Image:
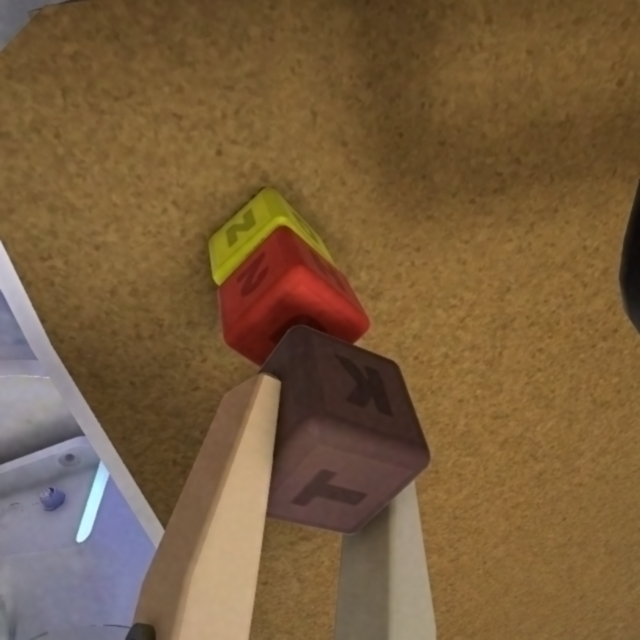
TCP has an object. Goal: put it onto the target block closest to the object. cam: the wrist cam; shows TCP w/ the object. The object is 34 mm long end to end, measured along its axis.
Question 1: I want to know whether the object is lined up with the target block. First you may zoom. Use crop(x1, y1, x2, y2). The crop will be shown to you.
crop(130, 170, 470, 510)
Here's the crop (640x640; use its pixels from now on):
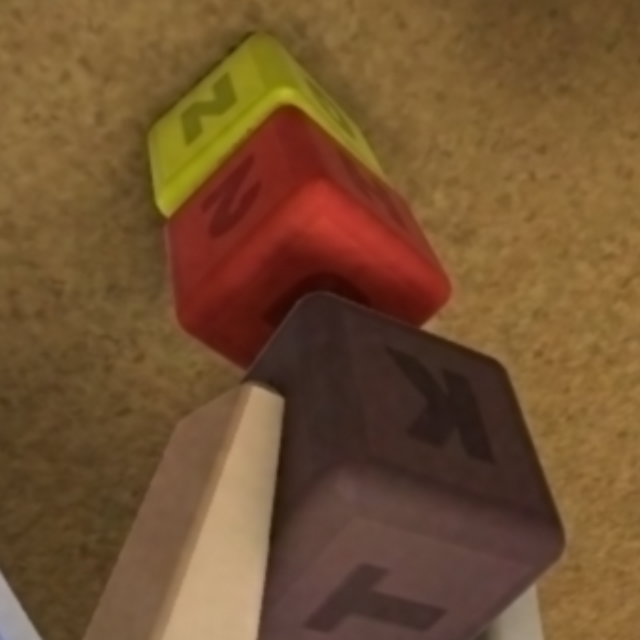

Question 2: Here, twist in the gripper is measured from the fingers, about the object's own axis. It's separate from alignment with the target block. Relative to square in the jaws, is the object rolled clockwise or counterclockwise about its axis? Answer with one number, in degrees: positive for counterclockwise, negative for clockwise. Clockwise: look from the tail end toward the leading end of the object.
6

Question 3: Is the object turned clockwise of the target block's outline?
No.

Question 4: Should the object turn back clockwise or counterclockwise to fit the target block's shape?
clockwise

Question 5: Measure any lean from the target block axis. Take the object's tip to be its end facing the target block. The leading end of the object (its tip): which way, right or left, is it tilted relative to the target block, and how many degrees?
Right, 6°

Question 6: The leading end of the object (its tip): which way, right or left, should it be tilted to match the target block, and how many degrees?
Left, 6°

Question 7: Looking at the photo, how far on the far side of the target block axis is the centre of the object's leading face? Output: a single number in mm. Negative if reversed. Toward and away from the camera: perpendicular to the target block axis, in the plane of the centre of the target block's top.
1.6

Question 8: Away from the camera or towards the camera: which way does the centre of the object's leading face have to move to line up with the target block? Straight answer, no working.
Towards

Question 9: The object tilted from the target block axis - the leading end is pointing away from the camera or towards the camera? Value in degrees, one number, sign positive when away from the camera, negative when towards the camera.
-5

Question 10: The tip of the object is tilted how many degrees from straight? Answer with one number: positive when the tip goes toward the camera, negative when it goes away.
+5°

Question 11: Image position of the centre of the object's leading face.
(349, 397)

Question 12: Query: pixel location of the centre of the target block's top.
(321, 313)

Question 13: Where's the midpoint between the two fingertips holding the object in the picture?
(358, 457)

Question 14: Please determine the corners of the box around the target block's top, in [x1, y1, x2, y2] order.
[177, 186, 457, 422]

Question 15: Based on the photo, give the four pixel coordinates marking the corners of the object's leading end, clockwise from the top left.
(309, 278), (505, 356), (381, 494), (194, 437)

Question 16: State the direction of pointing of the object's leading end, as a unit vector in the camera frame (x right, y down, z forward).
[-0.14, -0.63, 0.77]

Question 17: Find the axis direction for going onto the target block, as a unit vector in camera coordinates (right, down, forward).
[-0.22, -0.53, 0.82]

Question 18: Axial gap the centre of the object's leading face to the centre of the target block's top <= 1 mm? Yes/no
No

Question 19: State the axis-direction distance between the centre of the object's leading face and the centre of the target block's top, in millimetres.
19.6 mm

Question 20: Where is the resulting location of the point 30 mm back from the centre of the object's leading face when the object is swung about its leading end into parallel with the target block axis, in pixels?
(402, 552)

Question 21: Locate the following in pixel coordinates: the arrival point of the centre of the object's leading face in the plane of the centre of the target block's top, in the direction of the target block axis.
(322, 321)
